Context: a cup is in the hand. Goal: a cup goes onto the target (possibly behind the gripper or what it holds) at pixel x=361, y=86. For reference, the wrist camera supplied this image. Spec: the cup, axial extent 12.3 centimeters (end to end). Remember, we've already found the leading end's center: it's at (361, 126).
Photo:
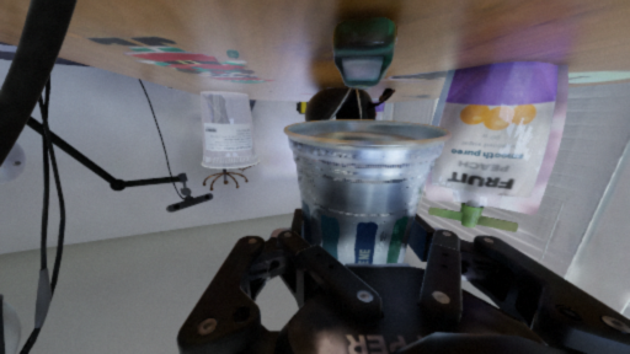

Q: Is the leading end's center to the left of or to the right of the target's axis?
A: Right
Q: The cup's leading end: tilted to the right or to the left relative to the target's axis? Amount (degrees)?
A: 0 degrees
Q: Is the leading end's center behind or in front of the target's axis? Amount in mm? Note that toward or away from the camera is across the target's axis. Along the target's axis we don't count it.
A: Unclear from this view: probably between 3.0 mm in front and 18.0 mm behind. I'd look again from closer, or from another side.
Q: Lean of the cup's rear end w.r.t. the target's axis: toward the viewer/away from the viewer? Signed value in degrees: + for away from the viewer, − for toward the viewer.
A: +4
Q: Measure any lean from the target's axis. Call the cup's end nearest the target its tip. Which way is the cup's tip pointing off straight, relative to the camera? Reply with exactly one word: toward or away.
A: toward
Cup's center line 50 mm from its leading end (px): (355, 198)
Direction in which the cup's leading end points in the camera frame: [0.00, -0.93, -0.36]
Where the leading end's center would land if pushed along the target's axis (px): (364, 89)
